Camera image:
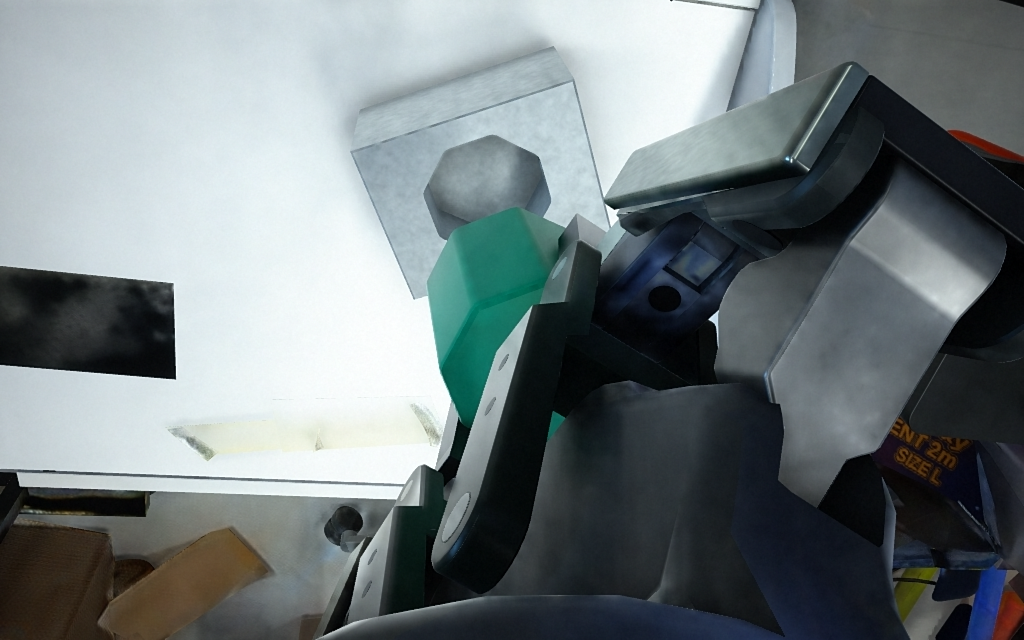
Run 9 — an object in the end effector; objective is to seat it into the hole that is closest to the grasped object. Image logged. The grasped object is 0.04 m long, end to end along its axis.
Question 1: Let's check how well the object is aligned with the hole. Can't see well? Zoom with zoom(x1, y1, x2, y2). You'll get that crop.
zoom(230, 0, 660, 430)
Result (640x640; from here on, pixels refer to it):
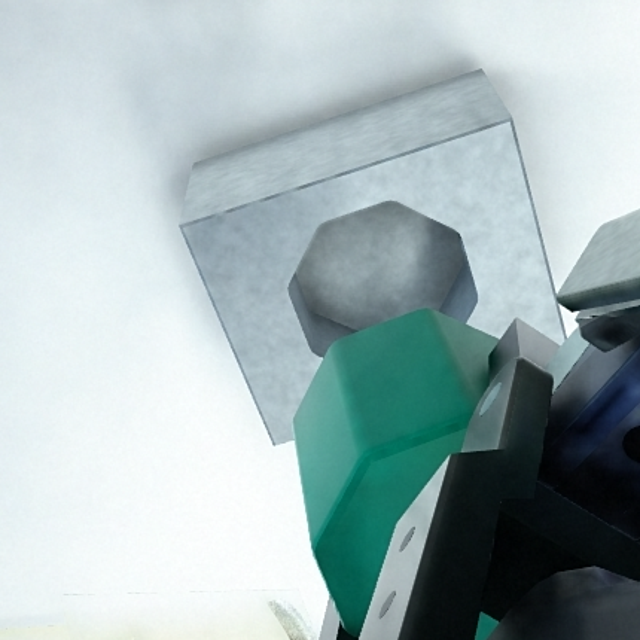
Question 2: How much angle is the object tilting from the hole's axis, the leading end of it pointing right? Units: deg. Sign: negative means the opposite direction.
-4
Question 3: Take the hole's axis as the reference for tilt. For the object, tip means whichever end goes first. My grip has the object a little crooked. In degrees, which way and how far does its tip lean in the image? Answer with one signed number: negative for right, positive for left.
4°
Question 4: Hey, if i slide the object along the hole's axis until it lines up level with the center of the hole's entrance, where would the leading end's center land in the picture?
[384, 261]
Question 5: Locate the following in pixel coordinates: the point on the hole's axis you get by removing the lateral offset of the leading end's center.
[415, 462]
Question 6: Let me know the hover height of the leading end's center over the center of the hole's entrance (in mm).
73.7
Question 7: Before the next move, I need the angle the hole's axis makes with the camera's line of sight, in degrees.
23
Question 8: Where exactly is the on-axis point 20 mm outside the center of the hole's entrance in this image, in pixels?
[391, 331]
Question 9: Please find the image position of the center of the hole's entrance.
[384, 294]
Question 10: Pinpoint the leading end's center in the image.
[415, 422]
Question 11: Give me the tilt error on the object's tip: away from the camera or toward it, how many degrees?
Away from the camera, 2°
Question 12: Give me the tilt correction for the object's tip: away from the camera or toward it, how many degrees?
Toward the camera, 2°
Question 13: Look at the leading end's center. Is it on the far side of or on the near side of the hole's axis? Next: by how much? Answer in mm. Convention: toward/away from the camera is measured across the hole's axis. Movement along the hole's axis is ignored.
7.8 mm to the near side
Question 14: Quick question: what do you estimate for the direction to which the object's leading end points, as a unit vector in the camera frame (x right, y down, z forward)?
[-0.17, -0.48, 0.86]
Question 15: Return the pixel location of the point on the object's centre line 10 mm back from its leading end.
[425, 449]
